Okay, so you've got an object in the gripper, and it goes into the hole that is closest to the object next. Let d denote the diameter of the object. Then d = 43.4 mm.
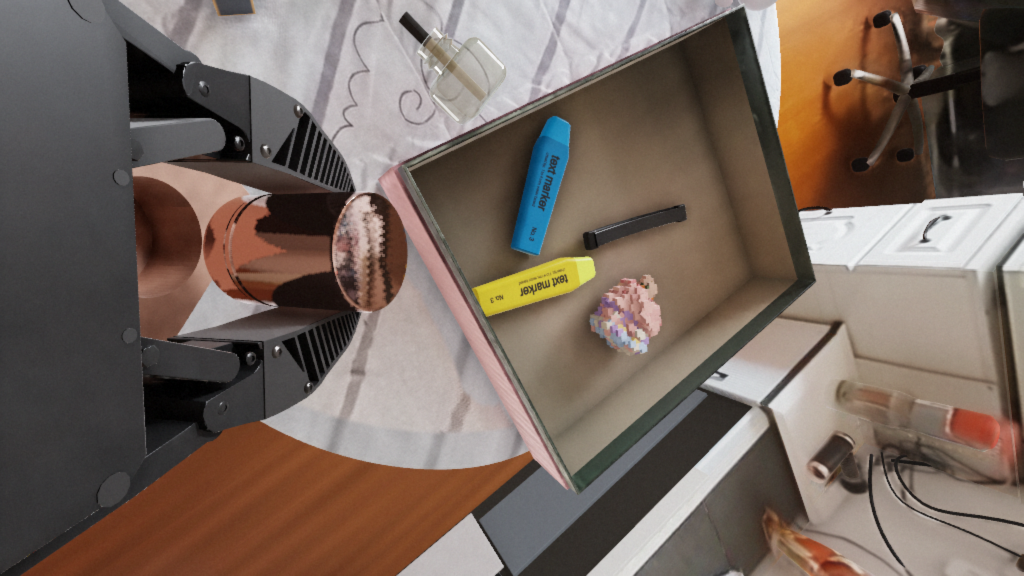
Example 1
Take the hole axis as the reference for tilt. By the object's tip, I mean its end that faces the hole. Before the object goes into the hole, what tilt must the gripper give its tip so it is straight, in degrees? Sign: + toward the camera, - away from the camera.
+11°
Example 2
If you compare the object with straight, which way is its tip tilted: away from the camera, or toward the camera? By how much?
Away from the camera, 11 degrees
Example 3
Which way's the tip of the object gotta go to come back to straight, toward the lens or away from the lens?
Toward
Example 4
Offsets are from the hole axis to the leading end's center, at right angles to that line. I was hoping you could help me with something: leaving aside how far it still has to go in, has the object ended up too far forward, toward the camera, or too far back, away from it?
back
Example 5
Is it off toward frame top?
No
